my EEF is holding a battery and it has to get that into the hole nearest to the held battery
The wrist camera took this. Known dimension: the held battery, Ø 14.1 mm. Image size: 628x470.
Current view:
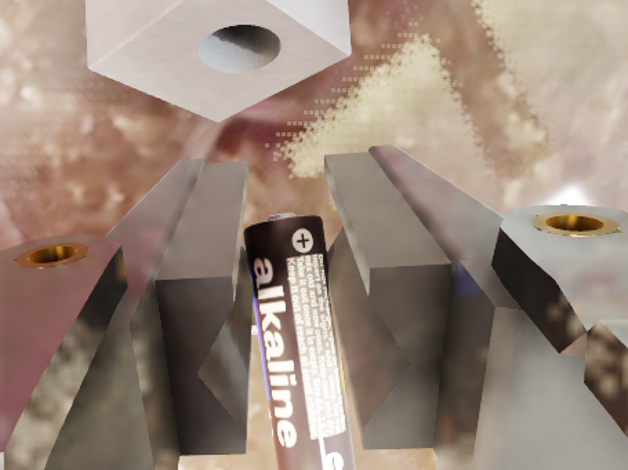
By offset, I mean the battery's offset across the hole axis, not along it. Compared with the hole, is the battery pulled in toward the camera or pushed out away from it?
Pushed out

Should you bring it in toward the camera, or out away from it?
In toward the camera

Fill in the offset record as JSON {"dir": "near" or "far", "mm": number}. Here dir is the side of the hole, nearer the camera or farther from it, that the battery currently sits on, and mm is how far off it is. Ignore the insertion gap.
{"dir": "far", "mm": 0.7}

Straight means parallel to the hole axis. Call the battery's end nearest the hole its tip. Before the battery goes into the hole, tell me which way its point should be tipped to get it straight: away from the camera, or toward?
Away

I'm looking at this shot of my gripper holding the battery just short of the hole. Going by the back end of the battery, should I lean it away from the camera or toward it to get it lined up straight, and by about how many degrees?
Toward the camera, 10°

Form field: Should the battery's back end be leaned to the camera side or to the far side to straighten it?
The back end should be leaned 10° to the camera side.

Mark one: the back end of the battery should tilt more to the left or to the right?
left

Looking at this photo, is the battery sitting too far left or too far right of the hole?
It's sitting too far right.
